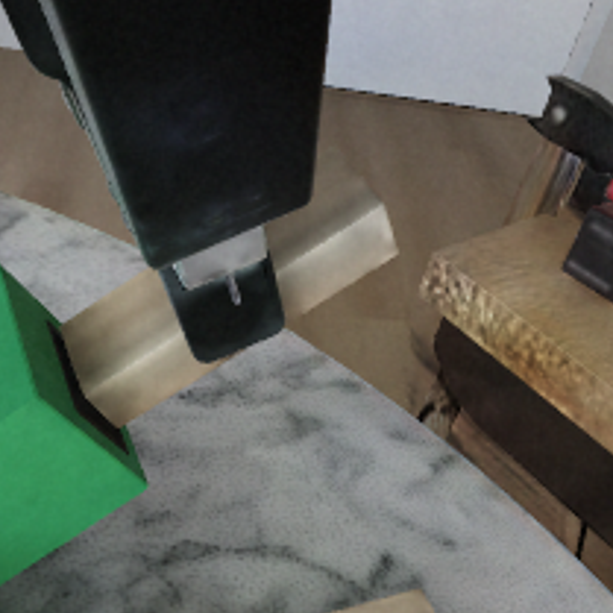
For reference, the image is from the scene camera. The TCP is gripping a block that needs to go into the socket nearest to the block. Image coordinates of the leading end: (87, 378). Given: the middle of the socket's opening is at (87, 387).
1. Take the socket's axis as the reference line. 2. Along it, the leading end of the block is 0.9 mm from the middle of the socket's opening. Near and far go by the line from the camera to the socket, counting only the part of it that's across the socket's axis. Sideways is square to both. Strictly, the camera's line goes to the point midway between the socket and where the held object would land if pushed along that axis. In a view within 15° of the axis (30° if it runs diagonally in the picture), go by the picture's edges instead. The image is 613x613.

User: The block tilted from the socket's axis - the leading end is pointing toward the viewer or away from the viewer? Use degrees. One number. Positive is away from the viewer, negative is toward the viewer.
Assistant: -1.7
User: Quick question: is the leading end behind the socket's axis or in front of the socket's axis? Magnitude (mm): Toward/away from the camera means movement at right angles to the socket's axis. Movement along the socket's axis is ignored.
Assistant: Can't tell exactly from this view: somewhere between 6.0 mm in front and 6.0 mm behind. I'd look again from closer, or from another side.
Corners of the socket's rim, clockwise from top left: (51, 328), (95, 370), (123, 446), (77, 407)
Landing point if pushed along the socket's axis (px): (84, 380)
